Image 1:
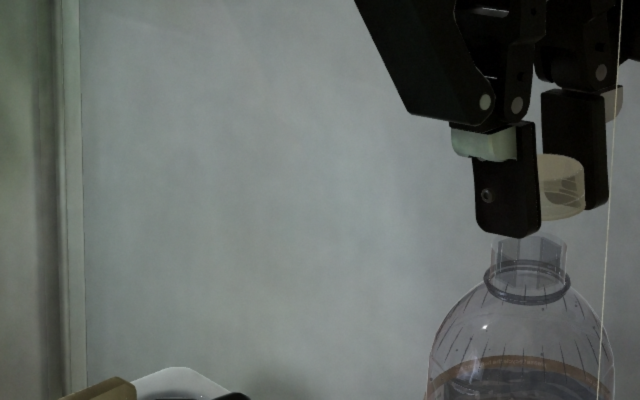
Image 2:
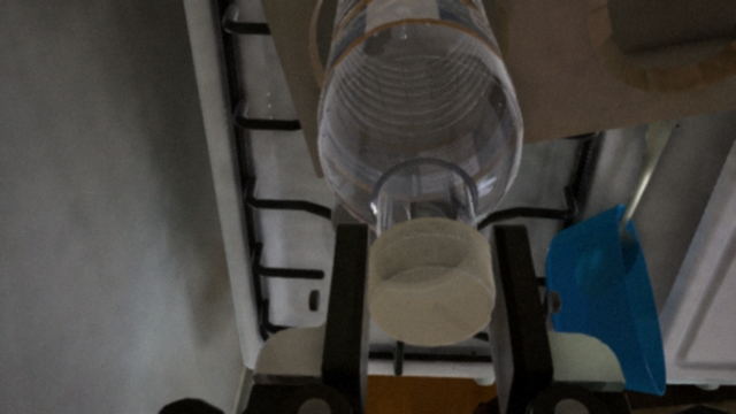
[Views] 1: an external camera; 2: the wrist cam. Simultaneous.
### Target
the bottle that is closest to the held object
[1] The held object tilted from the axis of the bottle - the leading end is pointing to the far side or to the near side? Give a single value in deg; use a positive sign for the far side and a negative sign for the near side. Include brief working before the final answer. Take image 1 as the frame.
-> Leading end at [542, 205]
10 mm back along its center line: [542, 176]
If it were straight, that would be at [544, 177]
The difference has a component of 0.9 px to the far side
At about 1.28 px/mm, that's 0.9 / 1.28 = 0.7 mm
Its rear end leans asin(0.7 / 10) = 4° that way, so its leading end points to the near side
So: -4
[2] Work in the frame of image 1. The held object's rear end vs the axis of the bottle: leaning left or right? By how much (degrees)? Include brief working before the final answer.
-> Leading end at [542, 205]
10 mm back along its center line: [542, 176]
If it were straight, that would be at [544, 177]
The difference has a component of 2.1 px left
At about 3.15 px/mm, that's 2.1 / 3.15 = 0.7 mm
Its rear end leans asin(0.7 / 10) = 4° that way, so its leading end points right
So: Left, 4°
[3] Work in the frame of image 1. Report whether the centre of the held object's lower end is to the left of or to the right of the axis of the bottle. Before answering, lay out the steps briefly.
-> Leading end at [542, 205], bottle at [529, 249]
Gap along the axis ≈ 17.1 mm
Pushed straight on, it lands at [539, 253]
Its miss has a component of 10.3 px right
Scale that way ≈ 3.09 px/mm
Offset = 10.3 / 3.09 = 3.3 mm
So: Right
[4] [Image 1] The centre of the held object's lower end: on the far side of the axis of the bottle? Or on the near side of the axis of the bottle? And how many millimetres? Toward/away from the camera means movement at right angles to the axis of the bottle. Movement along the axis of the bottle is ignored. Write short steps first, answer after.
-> Image 1: leading end at [542, 205], bottle at [529, 249]
Image 2: leading end at [429, 263], bottle at [426, 230]
Let g be the gap along the axis, d the offset away from image 1's camera, and s the offset to the right in image 1
s ≈ 3.3 mm
In image 1 it looks 14.3 mm out along the axis: 0.9 g + 0.44 d = 14.3
In image 2 it looks 0.1 mm across the axis (right is positive): -0.83 d - 0.56 s = 0.1
Solving: g = 17.0 mm, d = -2.3 mm
So: Near side, 2.3 mm
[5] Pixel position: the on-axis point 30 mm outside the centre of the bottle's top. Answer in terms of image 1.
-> [534, 165]
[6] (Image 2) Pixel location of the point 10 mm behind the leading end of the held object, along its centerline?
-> [431, 297]
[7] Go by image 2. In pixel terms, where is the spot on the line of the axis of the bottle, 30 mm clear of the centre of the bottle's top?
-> [433, 318]
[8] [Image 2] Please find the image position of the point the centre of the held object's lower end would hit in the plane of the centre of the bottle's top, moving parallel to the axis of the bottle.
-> [425, 217]
